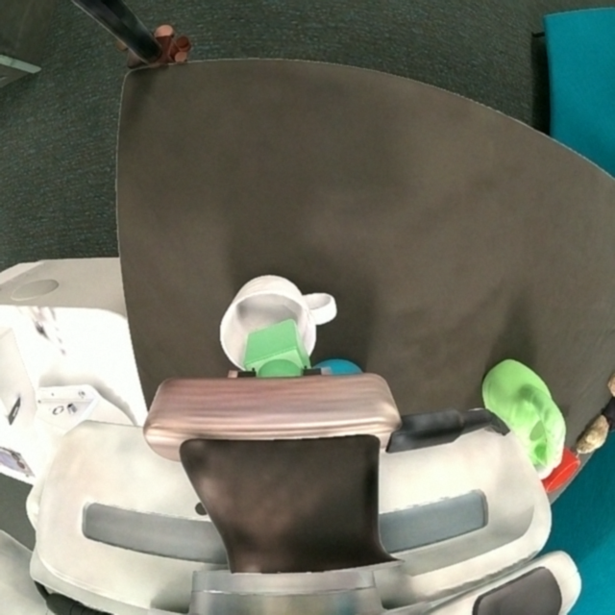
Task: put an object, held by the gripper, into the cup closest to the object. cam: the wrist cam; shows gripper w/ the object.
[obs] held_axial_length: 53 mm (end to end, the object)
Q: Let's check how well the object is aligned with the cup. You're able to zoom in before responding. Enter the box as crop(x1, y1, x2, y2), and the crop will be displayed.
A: crop(200, 250, 380, 430)
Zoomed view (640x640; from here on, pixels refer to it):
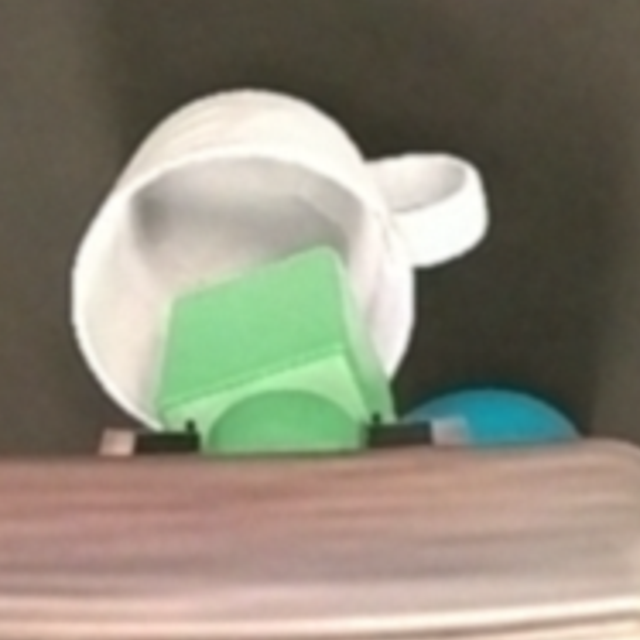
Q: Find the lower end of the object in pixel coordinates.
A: (281, 341)
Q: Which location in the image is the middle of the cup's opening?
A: (244, 310)
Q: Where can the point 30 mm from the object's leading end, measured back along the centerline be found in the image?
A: (284, 437)
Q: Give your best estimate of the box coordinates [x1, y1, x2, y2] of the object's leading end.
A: [167, 240, 389, 432]
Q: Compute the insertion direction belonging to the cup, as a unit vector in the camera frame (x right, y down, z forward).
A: [-0.10, -0.39, 0.92]
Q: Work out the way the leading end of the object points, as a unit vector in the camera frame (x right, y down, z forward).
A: [-0.10, -0.40, 0.91]
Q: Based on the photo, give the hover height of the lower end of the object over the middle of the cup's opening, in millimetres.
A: 0.8 mm
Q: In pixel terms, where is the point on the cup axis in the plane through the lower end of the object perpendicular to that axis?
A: (244, 312)
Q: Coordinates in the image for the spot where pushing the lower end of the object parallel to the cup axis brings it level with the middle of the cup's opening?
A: (280, 339)
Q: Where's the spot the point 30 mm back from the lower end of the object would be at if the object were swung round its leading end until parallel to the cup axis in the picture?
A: (283, 436)
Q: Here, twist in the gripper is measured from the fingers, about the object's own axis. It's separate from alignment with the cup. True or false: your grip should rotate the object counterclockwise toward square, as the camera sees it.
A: False
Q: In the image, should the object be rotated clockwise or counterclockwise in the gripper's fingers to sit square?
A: clockwise
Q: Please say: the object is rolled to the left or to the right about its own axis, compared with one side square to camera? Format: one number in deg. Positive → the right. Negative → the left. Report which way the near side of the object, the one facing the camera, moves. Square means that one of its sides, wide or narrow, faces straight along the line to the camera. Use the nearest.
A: -19
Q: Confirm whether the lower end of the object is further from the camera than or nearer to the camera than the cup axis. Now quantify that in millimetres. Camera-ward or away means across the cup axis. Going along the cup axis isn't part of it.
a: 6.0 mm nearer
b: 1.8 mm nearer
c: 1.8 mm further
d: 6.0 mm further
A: d
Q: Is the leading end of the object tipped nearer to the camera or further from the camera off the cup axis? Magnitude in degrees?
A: 0°
